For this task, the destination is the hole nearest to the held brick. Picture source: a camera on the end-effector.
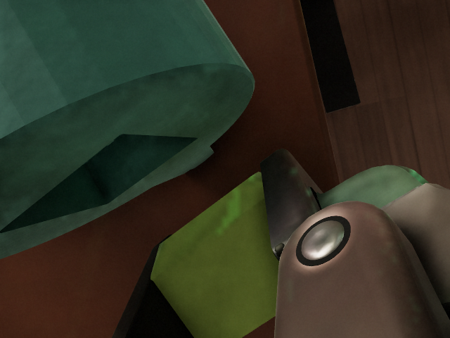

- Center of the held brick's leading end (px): (213, 204)
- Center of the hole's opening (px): (112, 178)
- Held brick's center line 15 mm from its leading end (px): (250, 255)
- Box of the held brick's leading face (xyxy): [147, 168, 262, 253]
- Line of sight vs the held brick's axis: 90°
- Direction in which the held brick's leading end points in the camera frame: [-0.59, -0.80, 0.07]
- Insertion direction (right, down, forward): [-0.53, -0.84, 0.10]
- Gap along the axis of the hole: 18 mm
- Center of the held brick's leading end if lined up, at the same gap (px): (150, 243)
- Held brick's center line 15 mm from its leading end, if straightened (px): (246, 258)
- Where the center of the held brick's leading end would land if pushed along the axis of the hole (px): (175, 143)

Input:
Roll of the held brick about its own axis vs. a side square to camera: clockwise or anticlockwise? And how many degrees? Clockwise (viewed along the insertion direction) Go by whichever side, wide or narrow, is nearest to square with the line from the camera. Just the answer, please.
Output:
14° anticlockwise

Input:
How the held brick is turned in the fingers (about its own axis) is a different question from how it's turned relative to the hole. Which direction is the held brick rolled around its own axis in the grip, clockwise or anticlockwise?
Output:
Clockwise

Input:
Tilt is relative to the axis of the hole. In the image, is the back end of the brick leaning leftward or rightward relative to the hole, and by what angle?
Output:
Rightward, 5°

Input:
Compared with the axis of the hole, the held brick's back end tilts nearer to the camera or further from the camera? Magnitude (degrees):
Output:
0°

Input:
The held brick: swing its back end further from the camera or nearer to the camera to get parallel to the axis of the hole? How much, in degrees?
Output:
0°

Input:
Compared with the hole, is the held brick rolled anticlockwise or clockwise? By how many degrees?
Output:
7° clockwise

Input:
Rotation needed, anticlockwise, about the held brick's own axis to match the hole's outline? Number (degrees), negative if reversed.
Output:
7

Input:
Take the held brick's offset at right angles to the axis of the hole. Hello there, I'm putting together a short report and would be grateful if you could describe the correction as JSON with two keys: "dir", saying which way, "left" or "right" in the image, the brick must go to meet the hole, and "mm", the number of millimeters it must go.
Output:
{"dir": "left", "mm": 17}

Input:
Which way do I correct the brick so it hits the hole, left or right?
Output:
left
